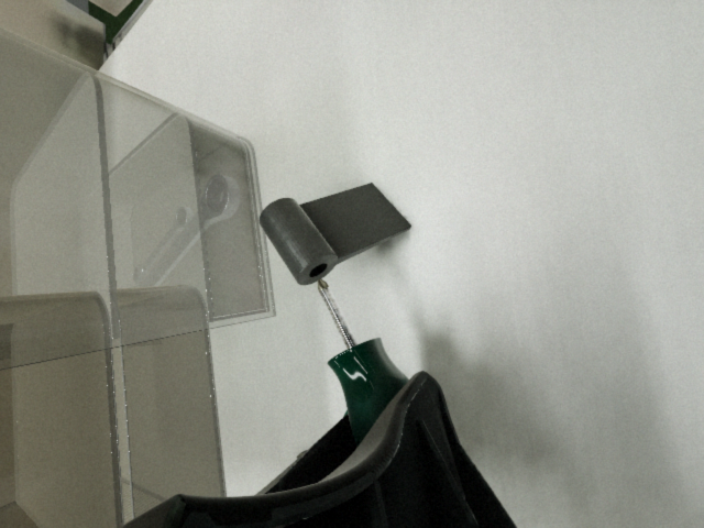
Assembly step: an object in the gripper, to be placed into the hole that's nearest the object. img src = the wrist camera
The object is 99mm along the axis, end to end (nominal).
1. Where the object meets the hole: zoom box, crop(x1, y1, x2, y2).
crop(260, 220, 380, 340)
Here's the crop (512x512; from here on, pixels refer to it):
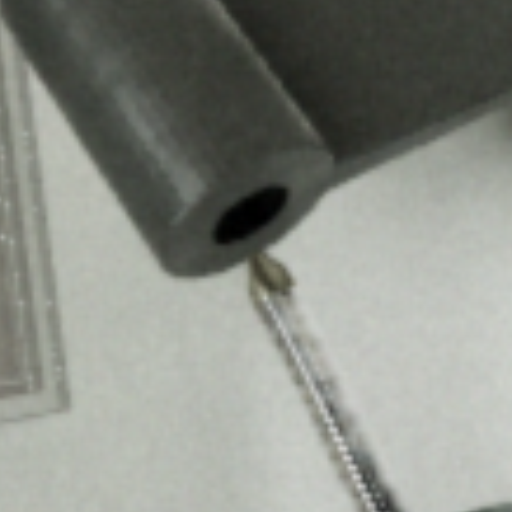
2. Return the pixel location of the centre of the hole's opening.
(250, 215)
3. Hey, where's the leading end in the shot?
(254, 255)
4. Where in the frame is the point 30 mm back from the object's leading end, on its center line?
(360, 471)
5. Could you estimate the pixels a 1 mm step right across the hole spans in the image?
8.2
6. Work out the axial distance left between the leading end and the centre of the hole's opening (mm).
2.2 mm
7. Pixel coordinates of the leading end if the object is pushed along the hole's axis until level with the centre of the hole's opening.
(245, 241)
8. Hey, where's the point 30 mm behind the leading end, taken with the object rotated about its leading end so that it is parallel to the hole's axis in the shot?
(389, 451)
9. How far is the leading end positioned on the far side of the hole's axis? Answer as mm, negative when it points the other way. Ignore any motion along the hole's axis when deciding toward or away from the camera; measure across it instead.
6.0
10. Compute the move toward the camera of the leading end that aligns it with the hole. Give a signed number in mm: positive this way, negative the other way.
6.0
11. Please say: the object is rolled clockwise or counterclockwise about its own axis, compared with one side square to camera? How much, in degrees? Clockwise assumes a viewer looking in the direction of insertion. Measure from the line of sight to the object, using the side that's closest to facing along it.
Unclear from this view: somewhere between 39° clockwise and 5° counterclockwise. A closer look or another angle would help.
